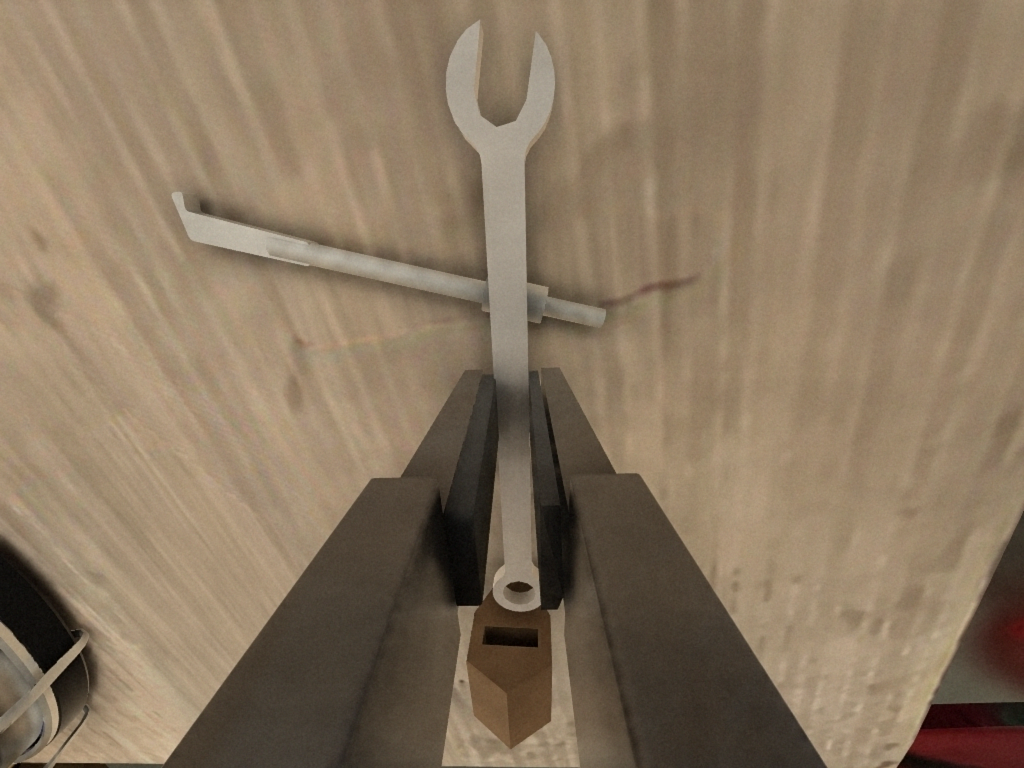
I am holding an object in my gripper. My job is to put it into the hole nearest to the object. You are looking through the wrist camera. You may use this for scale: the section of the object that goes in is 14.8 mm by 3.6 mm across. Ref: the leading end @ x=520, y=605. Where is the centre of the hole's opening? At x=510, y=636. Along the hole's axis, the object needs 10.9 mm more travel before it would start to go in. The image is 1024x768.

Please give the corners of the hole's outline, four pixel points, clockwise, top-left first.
x=484, y=626, x=537, y=628, x=537, y=647, x=482, y=644
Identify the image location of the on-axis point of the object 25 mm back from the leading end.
x=517, y=539
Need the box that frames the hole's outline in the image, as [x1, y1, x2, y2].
[482, 626, 537, 647]
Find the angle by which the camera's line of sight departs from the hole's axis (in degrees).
30
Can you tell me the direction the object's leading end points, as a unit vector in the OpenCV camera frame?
[0.04, 0.93, 0.36]
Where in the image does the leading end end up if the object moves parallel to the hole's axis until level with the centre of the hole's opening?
x=521, y=629
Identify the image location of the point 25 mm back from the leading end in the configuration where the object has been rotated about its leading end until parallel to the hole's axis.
x=517, y=541
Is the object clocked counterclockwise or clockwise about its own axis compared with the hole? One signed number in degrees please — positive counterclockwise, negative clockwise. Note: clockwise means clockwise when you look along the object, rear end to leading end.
1
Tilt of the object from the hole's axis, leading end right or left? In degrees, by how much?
0 degrees
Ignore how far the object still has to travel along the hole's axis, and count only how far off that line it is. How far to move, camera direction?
1.8 mm toward the camera.
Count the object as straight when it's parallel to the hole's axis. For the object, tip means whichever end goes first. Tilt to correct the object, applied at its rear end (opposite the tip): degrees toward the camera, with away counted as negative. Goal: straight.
2°
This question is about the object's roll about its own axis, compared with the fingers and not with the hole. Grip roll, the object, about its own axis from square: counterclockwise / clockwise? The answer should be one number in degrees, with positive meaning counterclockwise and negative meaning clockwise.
-2
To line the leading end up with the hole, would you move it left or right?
left
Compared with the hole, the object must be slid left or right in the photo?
Left
